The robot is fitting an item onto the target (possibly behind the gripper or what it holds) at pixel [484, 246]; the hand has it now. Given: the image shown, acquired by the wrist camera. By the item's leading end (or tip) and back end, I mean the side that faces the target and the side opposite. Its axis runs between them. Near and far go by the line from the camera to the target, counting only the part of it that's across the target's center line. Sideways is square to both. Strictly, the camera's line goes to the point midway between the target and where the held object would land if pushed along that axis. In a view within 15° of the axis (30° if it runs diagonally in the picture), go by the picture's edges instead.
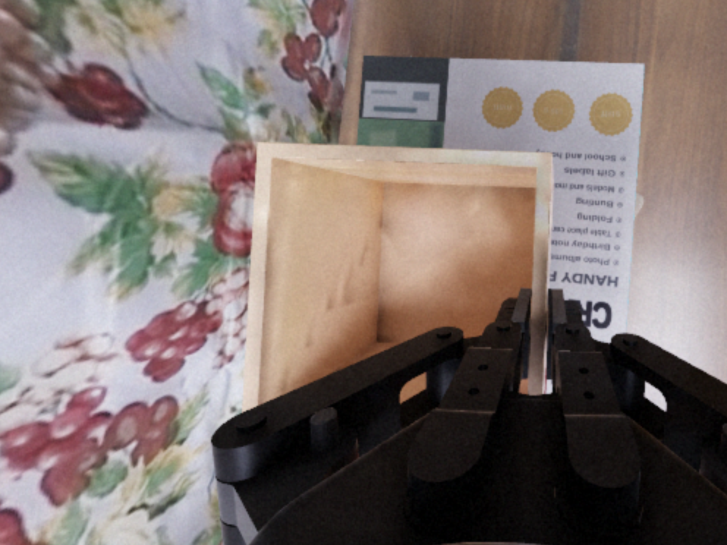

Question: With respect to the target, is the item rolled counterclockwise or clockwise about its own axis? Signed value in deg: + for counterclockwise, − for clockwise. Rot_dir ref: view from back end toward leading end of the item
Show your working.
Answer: Across its leading end, its midline runs from (456, 367) to (465, 176)
Matched to the target, that would run from (453, 367) to (468, 176)
So it's rolled about 2° counterclockwise
Answer: 2

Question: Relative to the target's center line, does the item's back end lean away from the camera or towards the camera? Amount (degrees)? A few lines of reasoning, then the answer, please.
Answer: If it were straight, the item would be seen about 22° from end-on
It's seen about 17° from end-on
Its back end leans 22 - 17 = 5° towards the camera, so its leading end points away from the camera
Answer: 5 degrees towards

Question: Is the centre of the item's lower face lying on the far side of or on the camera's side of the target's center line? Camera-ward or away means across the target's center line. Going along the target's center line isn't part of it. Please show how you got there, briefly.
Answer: Leading end at (461, 271), target at (484, 246)
Gap along the axis ≈ 37.0 mm
Pushed straight on, it lands at (478, 263)
Its miss has a component of 12.0 px away from the camera
Scale that way ≈ 1.31 px/mm
Offset = 12.0 / 1.31 = 9.2 mm
Answer: Far side

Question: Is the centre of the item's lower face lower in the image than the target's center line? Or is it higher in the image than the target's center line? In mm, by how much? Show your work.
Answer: Leading end at (461, 271), target at (484, 246)
Gap along the axis ≈ 37.0 mm
Pushed straight on, it lands at (478, 263)
Its miss has a component of 14.2 px down in the image
Scale that way ≈ 1.34 px/mm
Offset = 14.2 / 1.34 = 10.6 mm
Answer: 10.6 mm lower

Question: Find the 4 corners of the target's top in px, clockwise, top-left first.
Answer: (362, 54), (645, 62), (618, 455), (335, 417)

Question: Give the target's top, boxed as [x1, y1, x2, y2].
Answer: [335, 54, 645, 455]

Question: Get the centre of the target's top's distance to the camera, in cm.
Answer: 26.2 cm

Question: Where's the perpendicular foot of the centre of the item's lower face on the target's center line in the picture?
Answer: (468, 251)

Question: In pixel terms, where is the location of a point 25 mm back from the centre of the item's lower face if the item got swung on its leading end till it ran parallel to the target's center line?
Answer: (445, 278)
